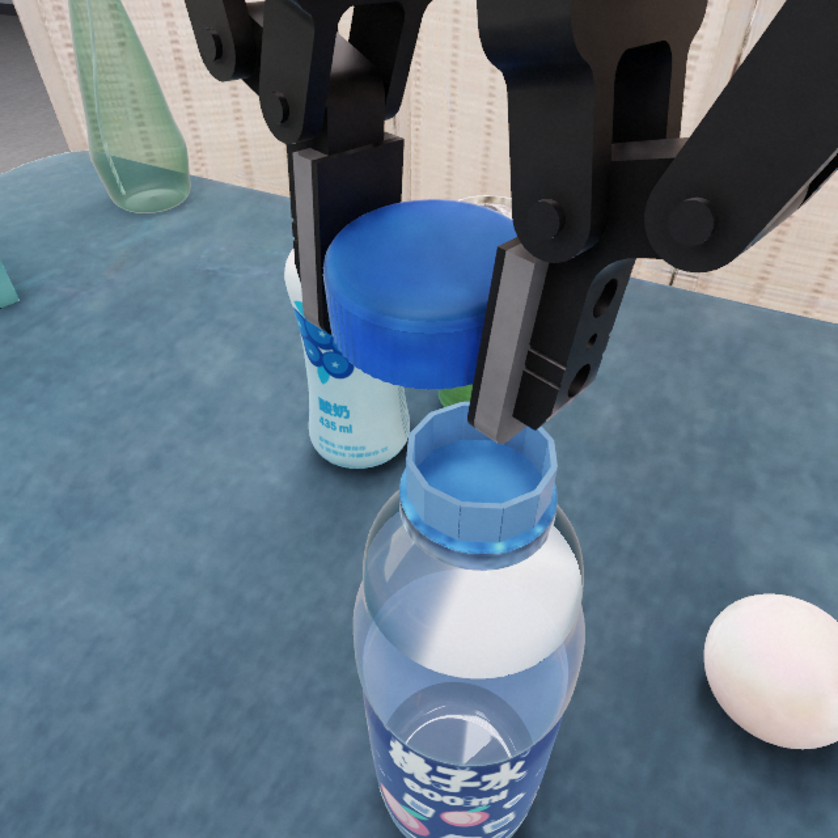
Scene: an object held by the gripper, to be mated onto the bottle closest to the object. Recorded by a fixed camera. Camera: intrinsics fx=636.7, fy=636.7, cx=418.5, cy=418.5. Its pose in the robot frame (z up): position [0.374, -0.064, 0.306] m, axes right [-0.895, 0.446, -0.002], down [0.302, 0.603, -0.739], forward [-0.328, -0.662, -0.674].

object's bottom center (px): (432, 318)
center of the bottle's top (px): (481, 450)
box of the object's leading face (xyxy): [330, 259, 535, 391]
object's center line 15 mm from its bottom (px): (432, 252)
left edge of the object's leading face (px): (332, 314)
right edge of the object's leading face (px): (535, 321)
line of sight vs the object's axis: 51°
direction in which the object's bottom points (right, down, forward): [0.02, 0.67, 0.74]
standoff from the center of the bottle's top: 33 mm
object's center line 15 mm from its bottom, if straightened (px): (433, 248)
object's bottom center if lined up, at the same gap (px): (492, 330)
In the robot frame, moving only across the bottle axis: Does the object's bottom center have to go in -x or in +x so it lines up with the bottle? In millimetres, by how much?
-x, 8 mm
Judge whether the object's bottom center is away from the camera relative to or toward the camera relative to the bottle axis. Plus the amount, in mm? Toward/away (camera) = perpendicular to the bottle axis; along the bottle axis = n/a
away, 4 mm
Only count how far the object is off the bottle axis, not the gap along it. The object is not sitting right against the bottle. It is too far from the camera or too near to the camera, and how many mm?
Too far from the camera, by 4 mm.
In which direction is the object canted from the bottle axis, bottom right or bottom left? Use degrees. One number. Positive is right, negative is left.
1
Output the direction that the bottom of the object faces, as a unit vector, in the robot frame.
[-0.06, -0.08, -0.99]
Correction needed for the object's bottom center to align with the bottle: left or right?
right
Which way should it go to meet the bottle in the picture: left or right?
Right
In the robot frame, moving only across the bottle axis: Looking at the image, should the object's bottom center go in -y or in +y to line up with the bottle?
+y
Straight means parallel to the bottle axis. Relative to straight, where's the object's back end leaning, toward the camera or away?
It's leaning toward the camera.
